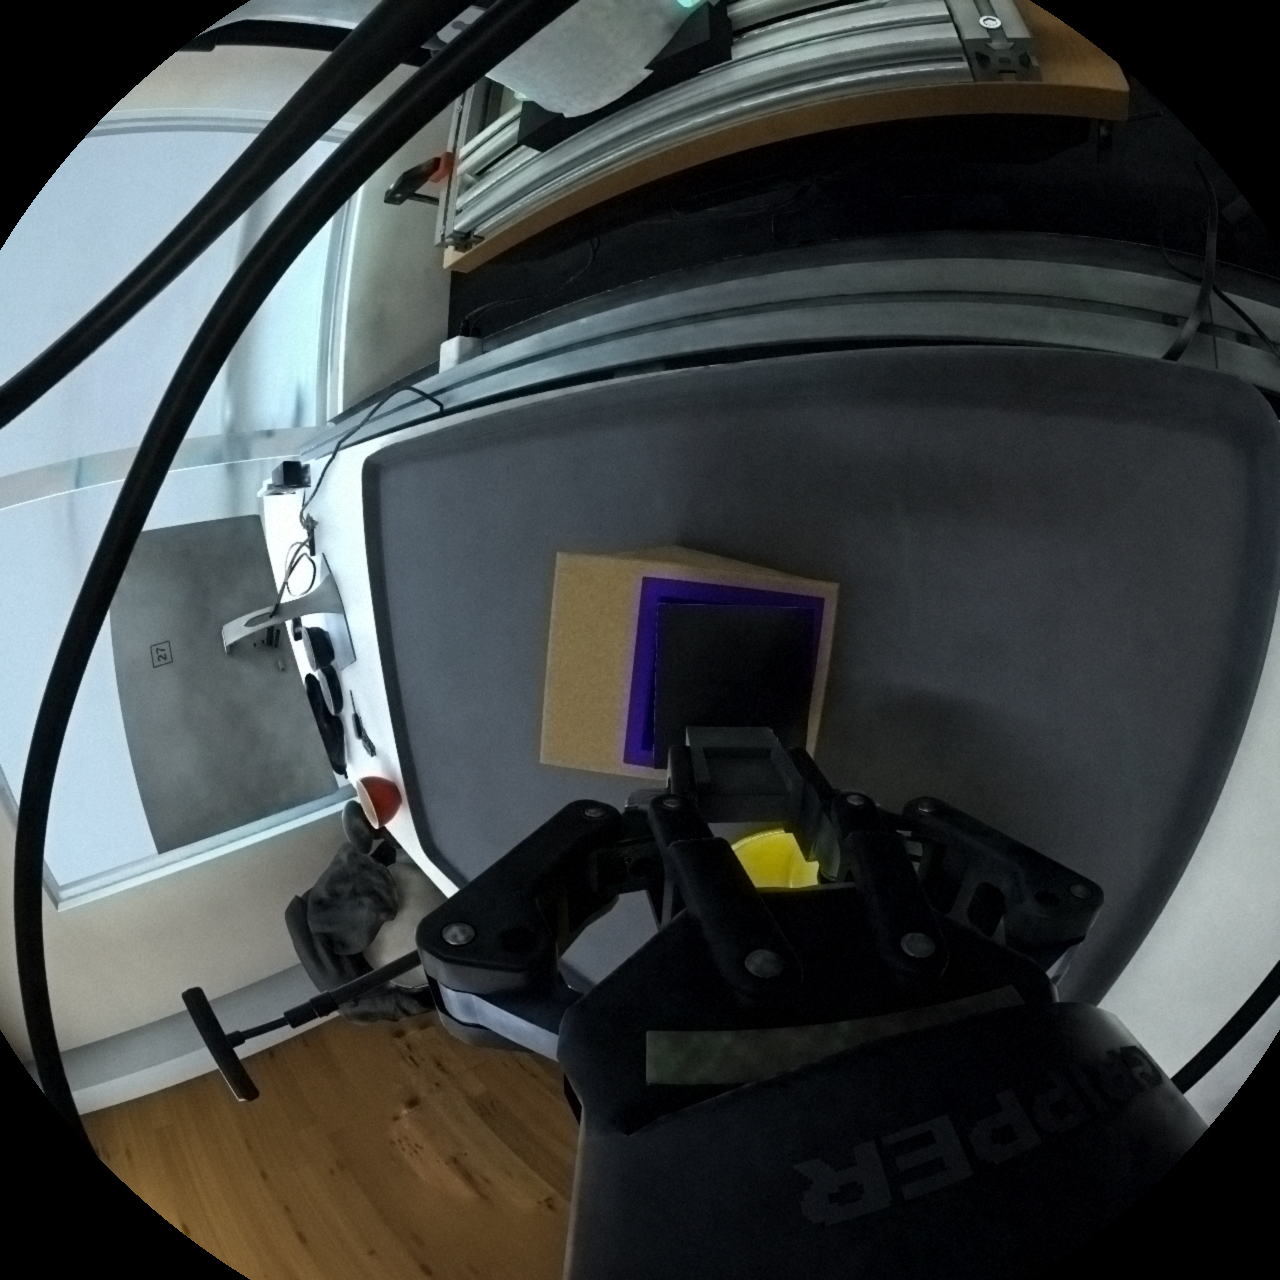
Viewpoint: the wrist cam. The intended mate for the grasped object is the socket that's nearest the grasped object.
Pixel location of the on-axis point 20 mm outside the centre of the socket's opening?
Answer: (728, 693)

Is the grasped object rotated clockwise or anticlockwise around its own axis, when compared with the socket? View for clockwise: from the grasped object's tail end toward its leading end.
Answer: anticlockwise

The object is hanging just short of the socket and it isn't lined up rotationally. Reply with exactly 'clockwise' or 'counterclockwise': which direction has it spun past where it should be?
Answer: counterclockwise

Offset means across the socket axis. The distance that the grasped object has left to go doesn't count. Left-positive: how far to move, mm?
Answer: 2.2 mm

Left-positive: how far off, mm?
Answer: -2.2 mm

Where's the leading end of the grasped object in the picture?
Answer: (732, 686)

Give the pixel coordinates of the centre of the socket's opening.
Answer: (723, 683)

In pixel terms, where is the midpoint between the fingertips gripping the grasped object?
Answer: (735, 771)

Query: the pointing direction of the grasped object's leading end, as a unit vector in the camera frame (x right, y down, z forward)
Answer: [0.03, -0.16, 0.99]

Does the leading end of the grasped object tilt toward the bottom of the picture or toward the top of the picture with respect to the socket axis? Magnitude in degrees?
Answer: up, 4 deg

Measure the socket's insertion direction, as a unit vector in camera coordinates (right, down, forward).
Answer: [0.08, -0.09, 0.99]

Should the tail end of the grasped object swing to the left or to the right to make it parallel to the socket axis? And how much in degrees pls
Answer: left, 3 deg

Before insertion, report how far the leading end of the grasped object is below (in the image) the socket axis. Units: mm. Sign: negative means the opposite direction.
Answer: -1.3

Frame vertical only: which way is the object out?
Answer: Toward the top

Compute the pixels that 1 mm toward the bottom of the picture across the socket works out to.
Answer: 2.5
